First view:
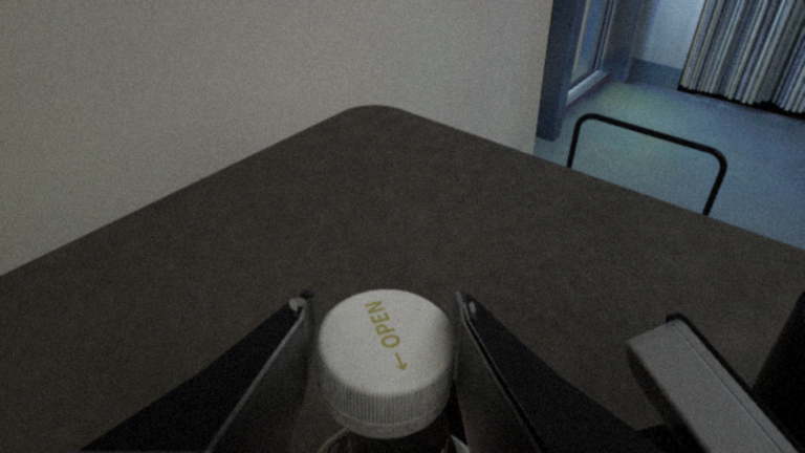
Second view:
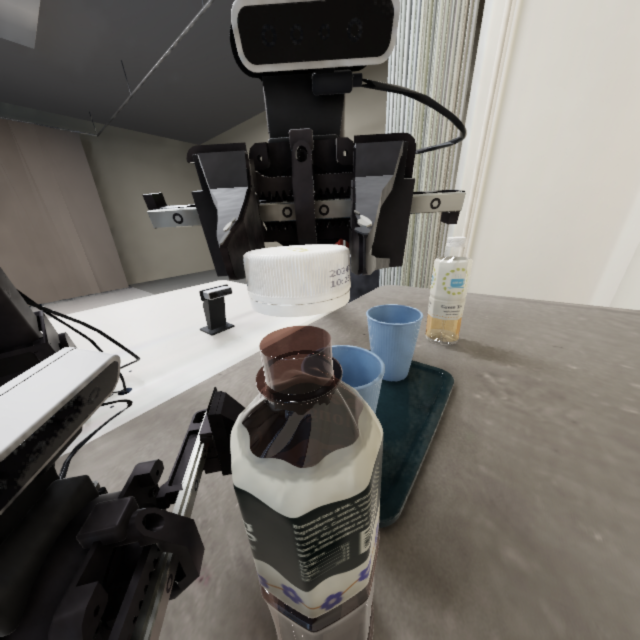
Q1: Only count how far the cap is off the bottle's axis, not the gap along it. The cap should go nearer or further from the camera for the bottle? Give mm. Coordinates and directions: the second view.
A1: Further, 2.5 mm.
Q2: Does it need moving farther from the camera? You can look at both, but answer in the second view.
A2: Yes.
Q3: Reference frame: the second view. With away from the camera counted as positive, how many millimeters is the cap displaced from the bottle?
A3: -2.5 mm
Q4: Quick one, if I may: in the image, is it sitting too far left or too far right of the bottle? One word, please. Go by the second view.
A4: right
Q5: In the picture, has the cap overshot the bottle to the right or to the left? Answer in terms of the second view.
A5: It has overshot to the right.
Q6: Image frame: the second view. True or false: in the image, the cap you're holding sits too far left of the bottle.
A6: False
